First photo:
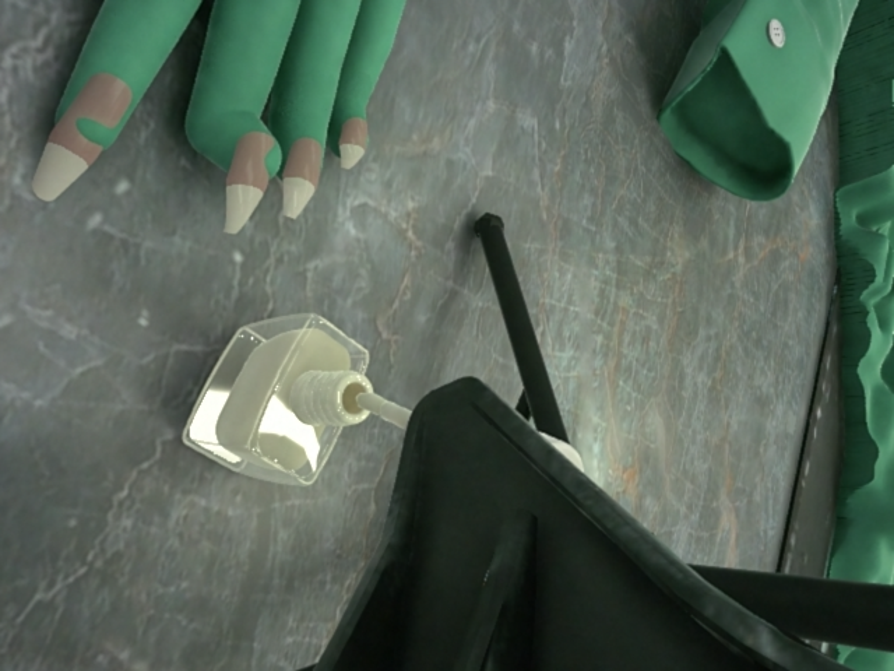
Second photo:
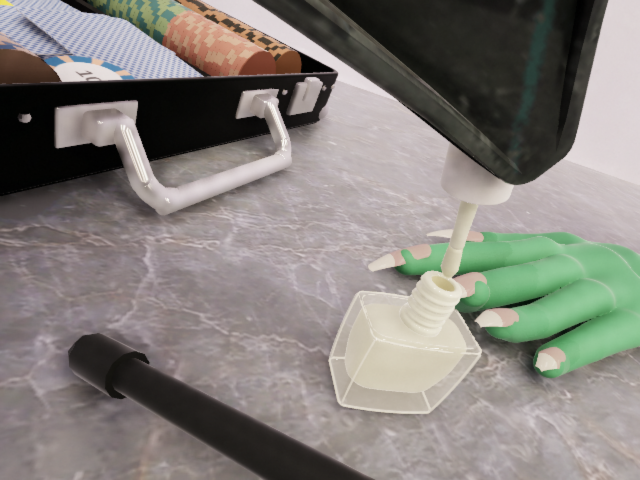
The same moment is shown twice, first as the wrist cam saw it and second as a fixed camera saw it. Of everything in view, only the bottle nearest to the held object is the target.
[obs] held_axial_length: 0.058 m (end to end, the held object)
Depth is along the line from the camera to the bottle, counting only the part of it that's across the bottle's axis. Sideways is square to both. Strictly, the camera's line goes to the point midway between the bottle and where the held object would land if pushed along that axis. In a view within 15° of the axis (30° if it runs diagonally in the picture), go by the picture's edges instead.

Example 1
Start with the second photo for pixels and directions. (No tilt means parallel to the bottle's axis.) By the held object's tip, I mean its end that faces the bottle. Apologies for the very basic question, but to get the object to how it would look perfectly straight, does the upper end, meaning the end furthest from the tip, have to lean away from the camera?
Yes

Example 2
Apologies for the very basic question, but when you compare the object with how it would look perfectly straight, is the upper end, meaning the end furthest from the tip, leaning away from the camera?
No

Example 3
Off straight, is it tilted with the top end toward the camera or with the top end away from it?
Top toward

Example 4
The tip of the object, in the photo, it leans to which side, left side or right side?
right

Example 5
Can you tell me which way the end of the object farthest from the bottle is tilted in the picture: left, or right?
Left

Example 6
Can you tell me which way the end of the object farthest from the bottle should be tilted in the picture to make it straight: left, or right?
Right
